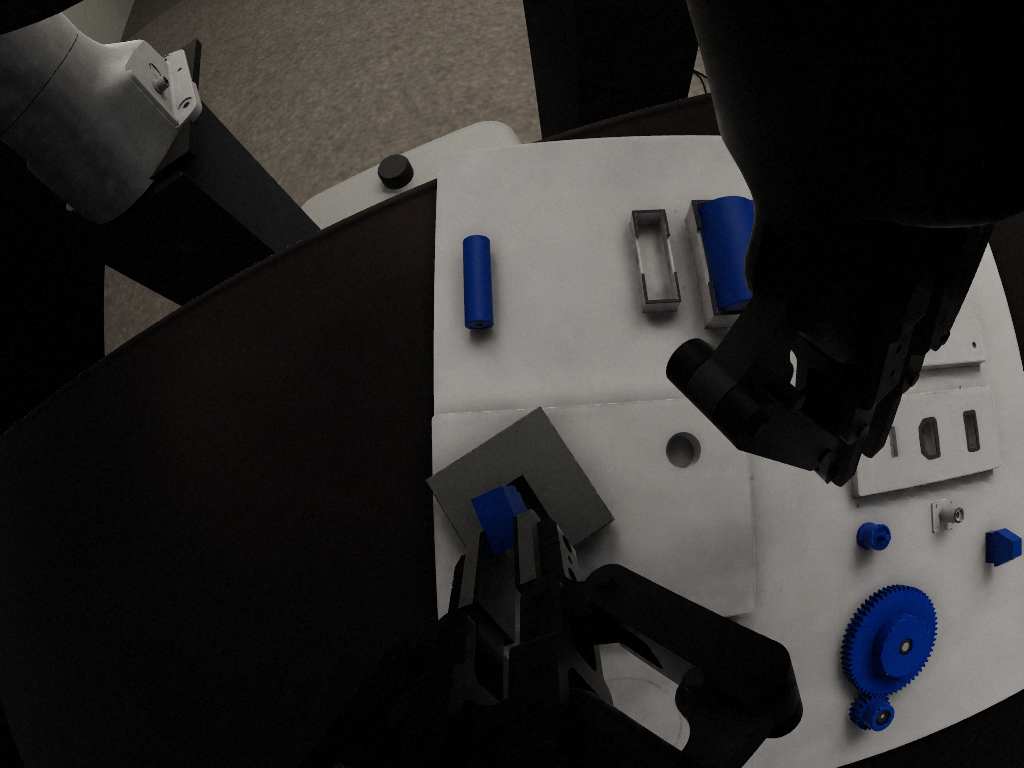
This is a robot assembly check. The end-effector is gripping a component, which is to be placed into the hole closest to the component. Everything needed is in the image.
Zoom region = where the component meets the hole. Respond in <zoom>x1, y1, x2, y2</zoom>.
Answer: <zoom>460, 450, 610, 600</zoom>
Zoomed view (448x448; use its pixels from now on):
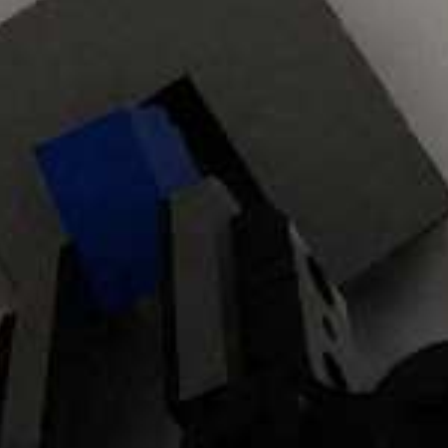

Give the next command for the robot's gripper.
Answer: Tilt the component's tail end 9° right, pivoting on its leading end. Roll it 9° counterclockwise, as seen from its tail end. Then slide it straight in.

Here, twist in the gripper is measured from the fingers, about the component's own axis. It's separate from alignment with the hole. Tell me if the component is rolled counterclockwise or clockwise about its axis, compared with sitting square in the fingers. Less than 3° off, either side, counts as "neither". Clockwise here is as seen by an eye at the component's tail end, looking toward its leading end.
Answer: neither

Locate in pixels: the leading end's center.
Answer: x=174, y=197

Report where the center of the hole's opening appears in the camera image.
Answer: x=184, y=181

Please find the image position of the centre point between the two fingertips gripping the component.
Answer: x=162, y=309

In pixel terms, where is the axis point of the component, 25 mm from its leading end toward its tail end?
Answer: x=114, y=210

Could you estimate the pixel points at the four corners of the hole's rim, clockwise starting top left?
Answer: x=86, y=137, x=186, y=73, x=284, y=225, x=182, y=289

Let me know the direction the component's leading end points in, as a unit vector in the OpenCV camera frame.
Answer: [0.29, 0.19, 0.94]

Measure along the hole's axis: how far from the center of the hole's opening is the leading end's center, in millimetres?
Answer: Hard to tell from nearly end-on: about 1 to 23 mm. A side view would settle it.

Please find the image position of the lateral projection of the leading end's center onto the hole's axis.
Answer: x=172, y=185

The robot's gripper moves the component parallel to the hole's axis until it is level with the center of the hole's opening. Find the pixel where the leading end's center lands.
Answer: x=186, y=192

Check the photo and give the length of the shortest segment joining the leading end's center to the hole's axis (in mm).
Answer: 1.6 mm
